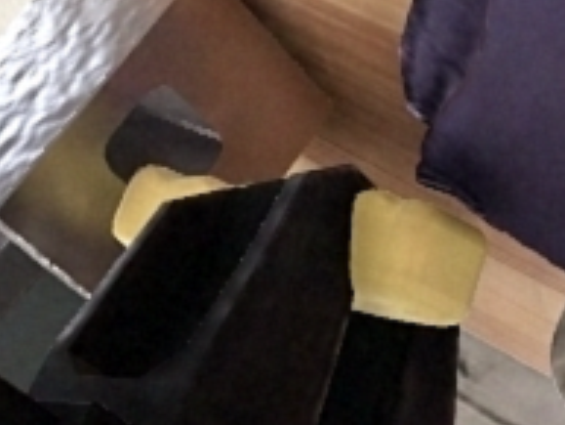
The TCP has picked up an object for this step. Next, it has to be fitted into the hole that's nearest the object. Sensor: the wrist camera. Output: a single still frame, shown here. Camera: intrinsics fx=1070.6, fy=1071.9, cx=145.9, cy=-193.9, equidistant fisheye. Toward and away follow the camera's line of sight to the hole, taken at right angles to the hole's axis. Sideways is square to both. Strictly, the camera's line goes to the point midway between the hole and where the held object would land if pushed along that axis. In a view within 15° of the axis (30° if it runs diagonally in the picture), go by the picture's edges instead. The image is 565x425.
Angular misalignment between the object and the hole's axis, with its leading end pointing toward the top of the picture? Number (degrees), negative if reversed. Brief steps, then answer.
Leading end at (154, 214)
50 mm back along its center line: (420, 260)
If it were straight, that would be at (397, 334)
The difference has a component of 77.0 px toward the top of the picture
At about 9.65 px/mm, that's 77.0 / 9.65 = 8.0 mm
Its back end leans asin(8.0 / 50) = 9° that way, so its leading end points toward the bottom of the picture
=> -9

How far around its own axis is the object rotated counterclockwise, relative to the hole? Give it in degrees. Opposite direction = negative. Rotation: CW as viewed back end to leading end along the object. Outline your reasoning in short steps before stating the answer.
Across its leading end, its midline runs from (140, 250) to (168, 178)
Matched to the hole, that would run from (132, 246) to (175, 182)
So it's rolled about 15° counterclockwise
=> 15

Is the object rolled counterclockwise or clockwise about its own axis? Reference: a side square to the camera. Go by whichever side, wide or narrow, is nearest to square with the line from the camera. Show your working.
Across its leading end, its midline runs from (140, 250) to (168, 178)
Square to the camera, that would run from (146, 252) to (162, 176)
So it's rolled about 10° clockwise
=> clockwise

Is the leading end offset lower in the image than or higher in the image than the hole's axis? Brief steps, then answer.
Leading end at (154, 214), hole at (164, 150)
Gap along the axis ≈ 3.3 mm
Pushed straight in, it lands at (143, 208)
Its miss has a component of 61.1 px toward the bottom of the picture
Scale that way ≈ 6.96 px/mm
Offset = 61.1 / 6.96 = 8.8 mm
=> lower

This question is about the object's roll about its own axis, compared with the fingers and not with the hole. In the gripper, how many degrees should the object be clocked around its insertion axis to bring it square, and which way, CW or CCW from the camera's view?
14° CW

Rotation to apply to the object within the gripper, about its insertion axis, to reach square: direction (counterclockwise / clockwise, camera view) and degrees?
clockwise, 14°
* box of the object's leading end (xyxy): [107, 167, 200, 259]
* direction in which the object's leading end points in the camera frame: [-0.54, 0.20, 0.82]
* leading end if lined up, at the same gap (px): (176, 155)
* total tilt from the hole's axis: 9 degrees
